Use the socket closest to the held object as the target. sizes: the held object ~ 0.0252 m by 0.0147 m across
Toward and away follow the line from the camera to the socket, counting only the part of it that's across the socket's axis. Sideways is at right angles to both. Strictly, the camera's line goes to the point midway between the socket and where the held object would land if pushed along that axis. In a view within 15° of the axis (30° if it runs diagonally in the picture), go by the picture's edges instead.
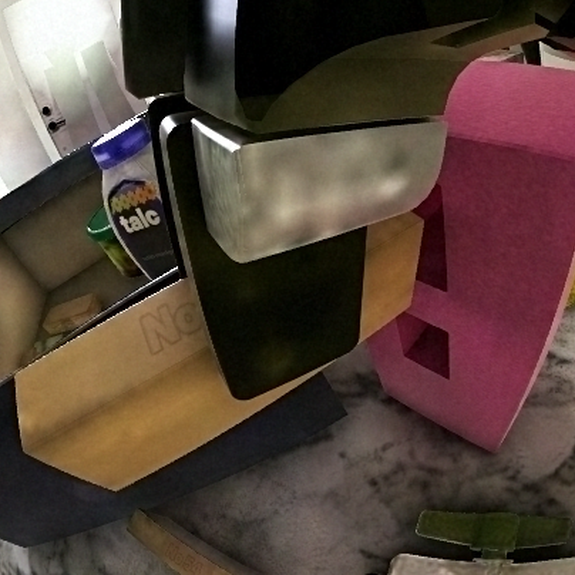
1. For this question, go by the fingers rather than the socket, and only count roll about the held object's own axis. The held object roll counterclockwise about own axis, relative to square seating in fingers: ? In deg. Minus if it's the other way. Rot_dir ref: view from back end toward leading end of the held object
-9
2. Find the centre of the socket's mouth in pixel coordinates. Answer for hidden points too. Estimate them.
(407, 233)
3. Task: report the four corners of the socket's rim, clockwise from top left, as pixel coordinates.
(361, 166), (441, 184), (447, 292), (384, 266)
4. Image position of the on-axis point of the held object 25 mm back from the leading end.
(291, 311)
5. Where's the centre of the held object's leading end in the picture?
(392, 248)
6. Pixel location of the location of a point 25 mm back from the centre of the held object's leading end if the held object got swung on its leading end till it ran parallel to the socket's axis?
(309, 333)
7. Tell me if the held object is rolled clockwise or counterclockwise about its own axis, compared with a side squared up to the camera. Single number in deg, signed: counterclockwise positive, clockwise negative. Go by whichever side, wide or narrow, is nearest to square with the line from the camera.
+35
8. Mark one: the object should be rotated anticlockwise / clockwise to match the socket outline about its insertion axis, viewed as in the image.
anticlockwise
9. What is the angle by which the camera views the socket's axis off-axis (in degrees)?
53
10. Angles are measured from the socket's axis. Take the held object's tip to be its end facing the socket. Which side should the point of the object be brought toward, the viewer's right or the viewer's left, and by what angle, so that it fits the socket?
The viewer's left, 12°
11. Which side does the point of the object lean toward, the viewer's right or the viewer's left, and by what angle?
The viewer's right, 12°
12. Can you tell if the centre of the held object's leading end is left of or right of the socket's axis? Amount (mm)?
0.1 mm right
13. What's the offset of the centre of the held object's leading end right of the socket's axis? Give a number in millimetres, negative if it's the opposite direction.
+0.1
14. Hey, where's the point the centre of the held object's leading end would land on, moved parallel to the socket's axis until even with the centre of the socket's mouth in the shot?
(407, 233)
